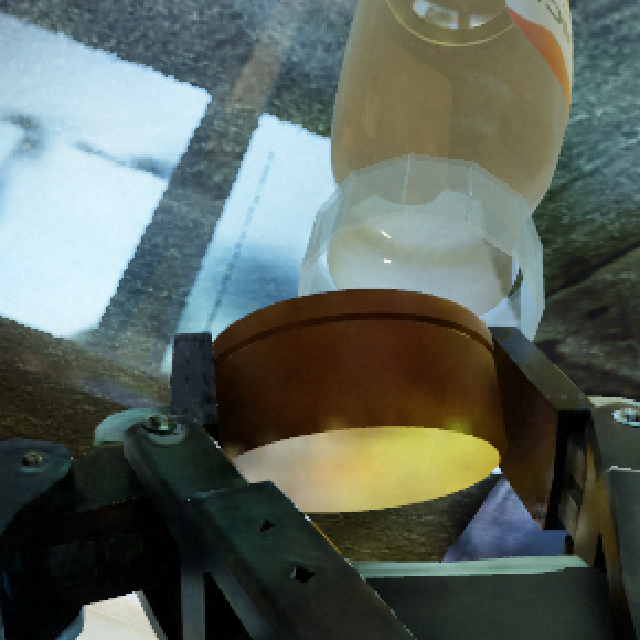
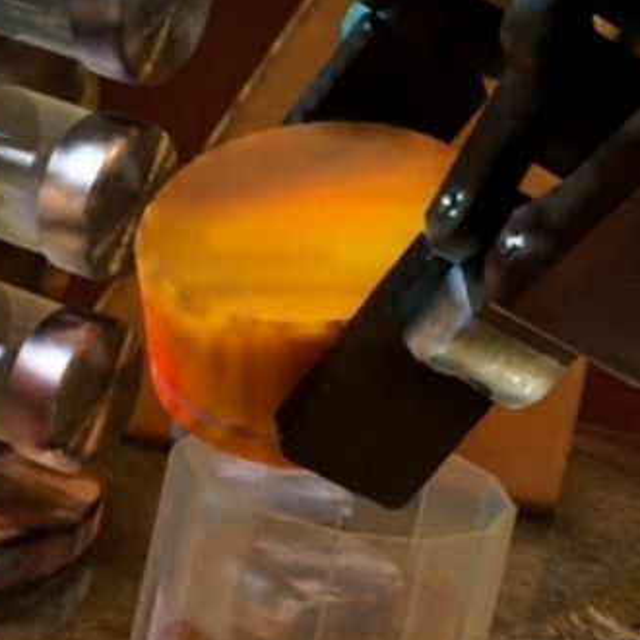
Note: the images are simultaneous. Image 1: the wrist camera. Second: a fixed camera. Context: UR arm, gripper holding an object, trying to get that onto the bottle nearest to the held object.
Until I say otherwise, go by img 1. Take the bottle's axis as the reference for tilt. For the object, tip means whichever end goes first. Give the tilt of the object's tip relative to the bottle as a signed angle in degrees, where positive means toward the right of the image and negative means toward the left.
-15°
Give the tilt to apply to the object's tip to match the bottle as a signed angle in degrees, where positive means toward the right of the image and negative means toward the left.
+15°
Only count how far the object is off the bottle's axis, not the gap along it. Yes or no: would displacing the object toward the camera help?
Yes
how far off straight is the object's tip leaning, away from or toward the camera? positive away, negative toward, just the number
-20°
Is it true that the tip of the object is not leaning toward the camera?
No
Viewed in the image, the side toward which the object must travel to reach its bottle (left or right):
Right
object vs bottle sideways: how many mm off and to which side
12 mm, left
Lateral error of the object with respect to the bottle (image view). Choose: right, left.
Left
